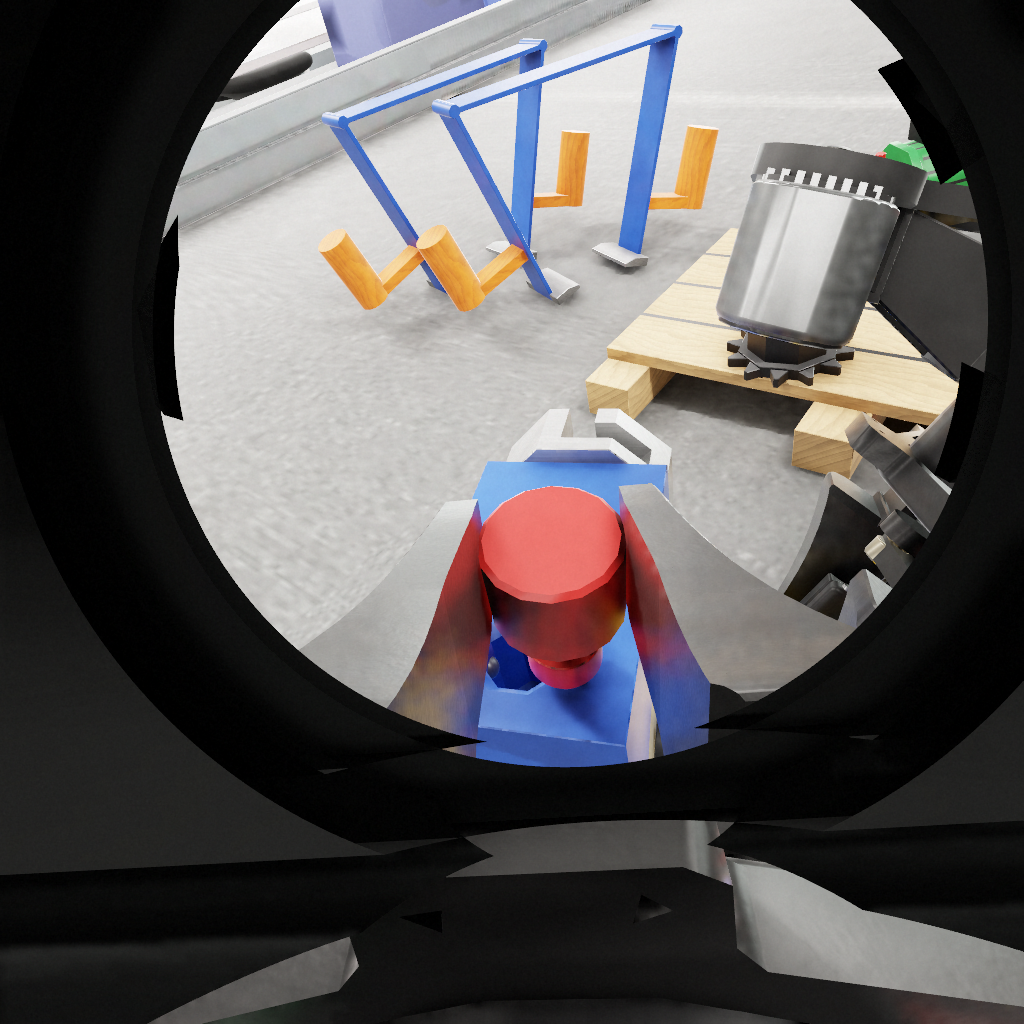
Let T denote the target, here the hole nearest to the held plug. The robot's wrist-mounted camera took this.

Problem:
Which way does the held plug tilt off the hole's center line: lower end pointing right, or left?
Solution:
Left
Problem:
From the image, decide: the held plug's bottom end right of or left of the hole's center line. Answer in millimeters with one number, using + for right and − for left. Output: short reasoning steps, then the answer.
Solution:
Lower end at [566, 664], hole at [520, 651]
Gap along the axis ≈ 2.1 mm
Pushed straight in, it lands at [567, 670]
Its miss has a component of 41.2 px right
Scale that way ≈ 4.44 px/mm
Offset = 41.2 / 4.44 = 9.3 mm
Final answer: +9.3
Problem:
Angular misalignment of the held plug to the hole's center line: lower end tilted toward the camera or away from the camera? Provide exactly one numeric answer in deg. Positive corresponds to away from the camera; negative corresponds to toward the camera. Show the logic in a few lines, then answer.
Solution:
If it were straight, the held plug would be seen about 36° from end-on
It's seen about 30° from end-on
Its top leans 36 - 30 = 6° toward the camera, so its lower end points away from the camera
Final answer: +6
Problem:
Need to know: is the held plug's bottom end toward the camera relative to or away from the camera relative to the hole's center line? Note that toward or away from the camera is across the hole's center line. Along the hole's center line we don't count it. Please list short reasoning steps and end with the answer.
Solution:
Lower end at [566, 664], hole at [520, 651]
Gap along the axis ≈ 2.1 mm
Pushed straight in, it lands at [567, 670]
Its miss has a component of 30.1 px toward the camera
Scale that way ≈ 3.62 px/mm
Offset = 30.1 / 3.62 = 8.3 mm
Final answer: Toward
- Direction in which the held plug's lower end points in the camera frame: [0.12, 0.66, 0.74]
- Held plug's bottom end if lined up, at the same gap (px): [518, 646]
